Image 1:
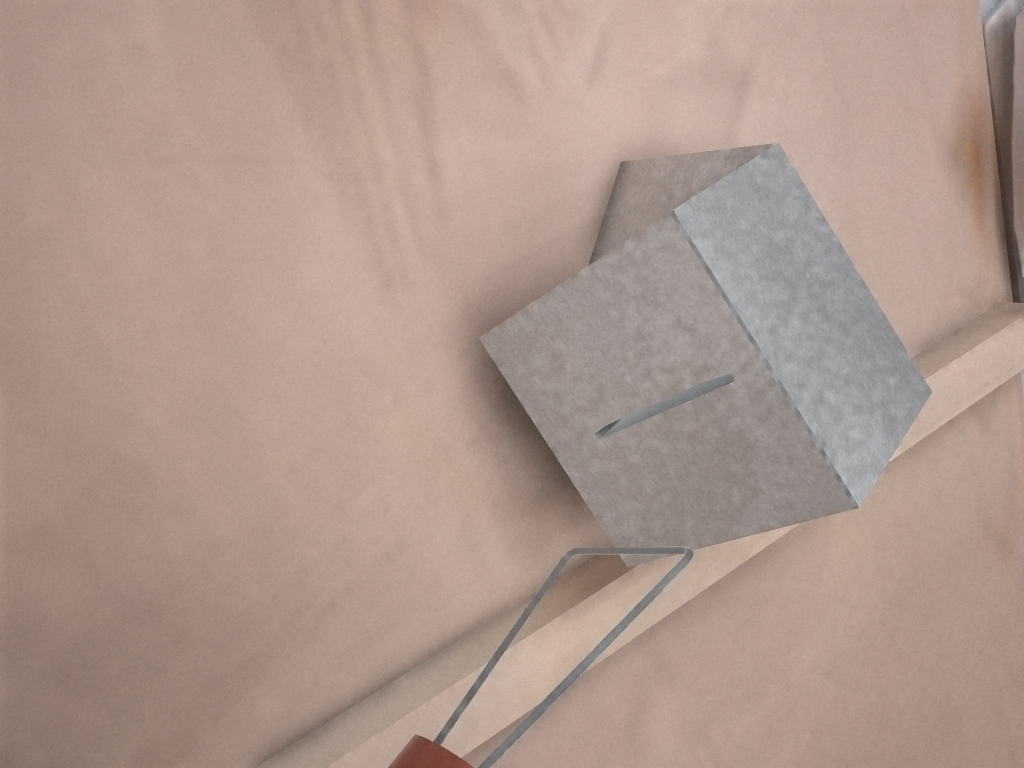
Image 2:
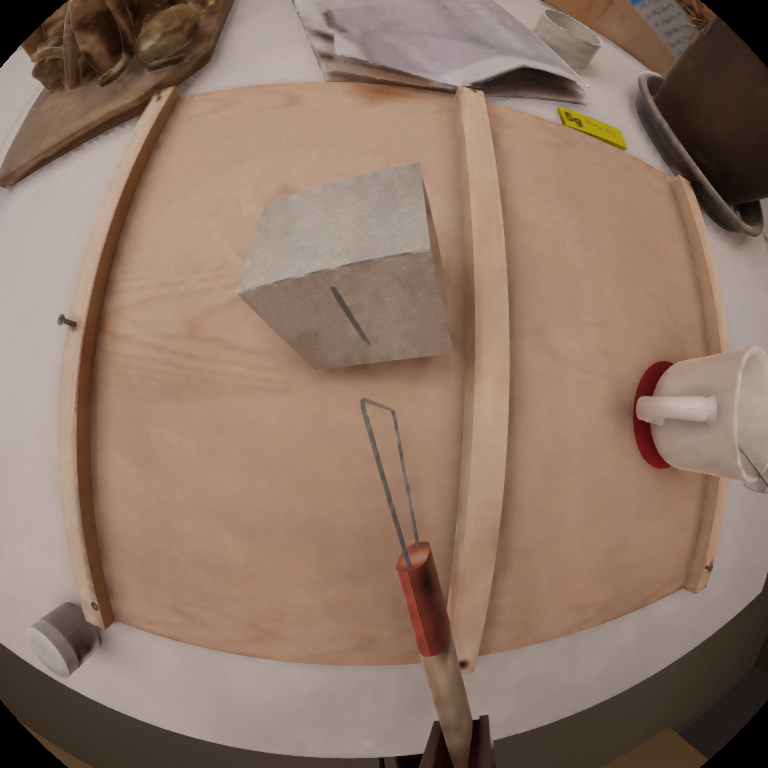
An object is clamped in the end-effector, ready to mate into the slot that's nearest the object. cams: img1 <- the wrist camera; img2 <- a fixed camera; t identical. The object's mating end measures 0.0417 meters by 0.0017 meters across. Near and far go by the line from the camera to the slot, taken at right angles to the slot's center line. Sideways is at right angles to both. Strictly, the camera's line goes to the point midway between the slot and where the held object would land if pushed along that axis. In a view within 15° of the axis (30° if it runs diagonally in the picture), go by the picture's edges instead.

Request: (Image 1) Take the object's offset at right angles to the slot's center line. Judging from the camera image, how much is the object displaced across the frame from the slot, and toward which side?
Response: 15 mm toward the right

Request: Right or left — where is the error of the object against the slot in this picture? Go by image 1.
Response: Right

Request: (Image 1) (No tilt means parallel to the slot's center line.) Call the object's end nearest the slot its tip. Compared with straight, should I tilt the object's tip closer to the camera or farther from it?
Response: Farther from the camera.

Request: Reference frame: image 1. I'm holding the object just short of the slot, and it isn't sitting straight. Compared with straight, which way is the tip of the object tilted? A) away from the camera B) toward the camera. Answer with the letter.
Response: B
